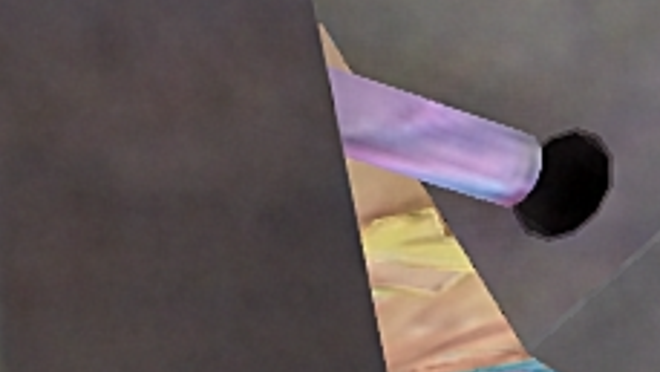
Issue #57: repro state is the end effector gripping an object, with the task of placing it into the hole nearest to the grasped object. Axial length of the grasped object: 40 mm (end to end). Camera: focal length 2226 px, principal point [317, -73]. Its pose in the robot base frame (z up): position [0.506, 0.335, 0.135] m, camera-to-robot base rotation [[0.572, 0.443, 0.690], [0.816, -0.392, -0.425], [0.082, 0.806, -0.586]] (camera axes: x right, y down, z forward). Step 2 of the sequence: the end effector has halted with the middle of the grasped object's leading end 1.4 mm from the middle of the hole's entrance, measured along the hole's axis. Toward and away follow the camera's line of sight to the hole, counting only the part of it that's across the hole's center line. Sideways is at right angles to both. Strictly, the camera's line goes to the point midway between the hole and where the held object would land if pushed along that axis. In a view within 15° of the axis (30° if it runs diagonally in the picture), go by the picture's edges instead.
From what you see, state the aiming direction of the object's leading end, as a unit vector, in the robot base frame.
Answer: [0.97, 0.22, -0.07]
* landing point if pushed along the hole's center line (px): [524, 176]

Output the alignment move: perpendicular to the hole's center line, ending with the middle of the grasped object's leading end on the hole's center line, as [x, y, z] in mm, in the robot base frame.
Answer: [0.0, 3.1, 1.9]
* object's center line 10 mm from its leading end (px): [424, 139]
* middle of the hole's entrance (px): [562, 184]
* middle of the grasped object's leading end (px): [515, 169]

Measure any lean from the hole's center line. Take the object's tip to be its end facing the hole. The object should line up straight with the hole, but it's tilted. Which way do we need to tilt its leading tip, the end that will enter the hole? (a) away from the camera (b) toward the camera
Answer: a

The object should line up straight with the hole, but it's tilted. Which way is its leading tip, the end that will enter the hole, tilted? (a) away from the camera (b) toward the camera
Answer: b

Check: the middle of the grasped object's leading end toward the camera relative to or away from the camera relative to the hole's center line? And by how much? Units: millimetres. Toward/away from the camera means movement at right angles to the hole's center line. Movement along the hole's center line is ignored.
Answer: 3.4 mm away

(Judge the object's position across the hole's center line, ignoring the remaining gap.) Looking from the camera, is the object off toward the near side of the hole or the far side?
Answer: Far side

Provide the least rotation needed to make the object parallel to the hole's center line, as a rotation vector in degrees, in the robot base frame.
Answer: [0, -4, -13]

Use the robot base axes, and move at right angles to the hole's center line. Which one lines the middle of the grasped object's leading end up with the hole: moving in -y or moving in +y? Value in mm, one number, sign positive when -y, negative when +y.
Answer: -3.1

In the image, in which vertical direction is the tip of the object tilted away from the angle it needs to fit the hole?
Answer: Up

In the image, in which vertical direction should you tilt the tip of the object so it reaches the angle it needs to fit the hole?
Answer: Down

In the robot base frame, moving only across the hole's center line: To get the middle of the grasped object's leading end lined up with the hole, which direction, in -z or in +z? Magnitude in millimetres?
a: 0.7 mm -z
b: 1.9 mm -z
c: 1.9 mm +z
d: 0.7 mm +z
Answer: c
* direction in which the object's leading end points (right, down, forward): [0.73, 0.29, 0.62]
